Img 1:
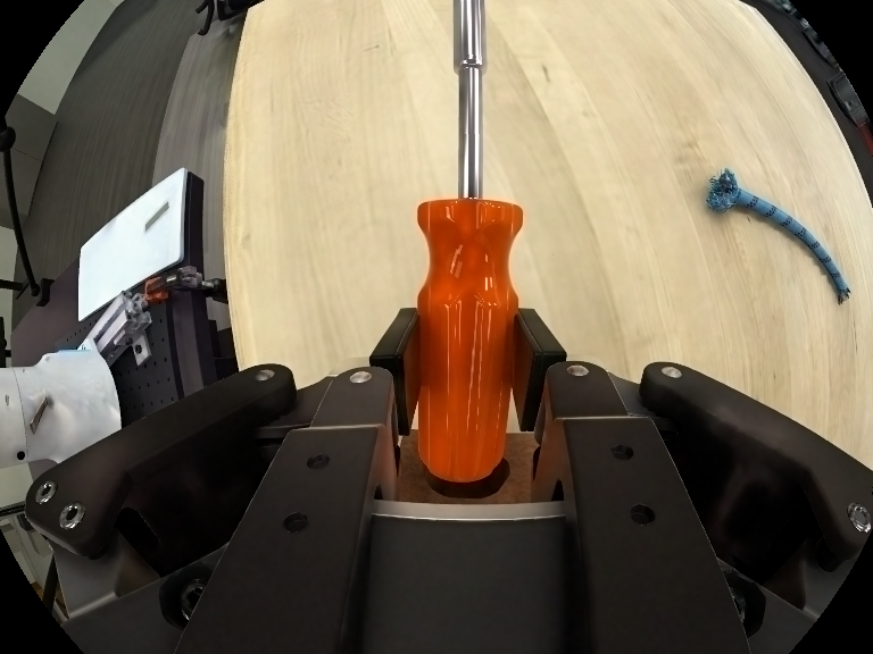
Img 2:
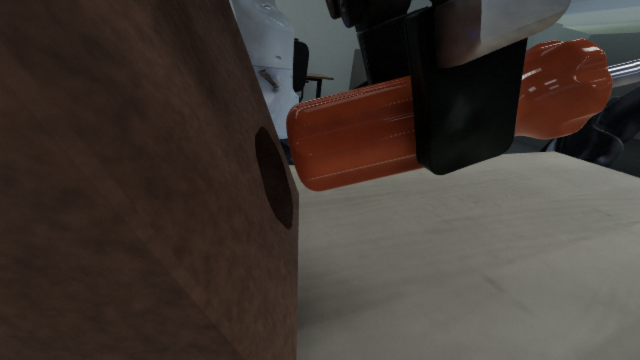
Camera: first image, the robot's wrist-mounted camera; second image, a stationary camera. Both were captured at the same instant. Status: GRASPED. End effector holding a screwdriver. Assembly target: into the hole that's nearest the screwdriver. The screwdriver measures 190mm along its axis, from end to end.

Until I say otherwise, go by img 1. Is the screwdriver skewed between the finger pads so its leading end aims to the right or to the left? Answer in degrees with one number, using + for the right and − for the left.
-1.7
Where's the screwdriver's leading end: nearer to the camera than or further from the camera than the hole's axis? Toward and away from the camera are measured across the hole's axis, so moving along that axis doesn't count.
Nearer
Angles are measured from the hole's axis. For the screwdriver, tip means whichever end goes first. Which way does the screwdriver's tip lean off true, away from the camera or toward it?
Toward
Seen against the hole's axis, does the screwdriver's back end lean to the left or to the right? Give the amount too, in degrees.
Left, 0.5°
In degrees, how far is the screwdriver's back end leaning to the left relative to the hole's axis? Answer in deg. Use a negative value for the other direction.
+0.5
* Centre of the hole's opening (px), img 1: (465, 467)
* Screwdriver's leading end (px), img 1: (460, 462)
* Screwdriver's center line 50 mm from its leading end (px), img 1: (467, 326)
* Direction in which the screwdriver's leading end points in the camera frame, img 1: [-0.01, 0.96, 0.27]
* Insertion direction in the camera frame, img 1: [-0.02, 0.95, 0.30]
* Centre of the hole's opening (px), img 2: (277, 177)
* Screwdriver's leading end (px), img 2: (294, 152)
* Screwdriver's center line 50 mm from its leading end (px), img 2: (446, 115)
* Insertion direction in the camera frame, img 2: [-0.96, 0.26, 0.06]
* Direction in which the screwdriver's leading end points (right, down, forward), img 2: [-0.97, 0.23, 0.03]
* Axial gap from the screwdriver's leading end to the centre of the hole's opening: 7.9 mm
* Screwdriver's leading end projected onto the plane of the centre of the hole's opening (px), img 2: (271, 158)
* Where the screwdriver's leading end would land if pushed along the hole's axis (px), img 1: (459, 478)
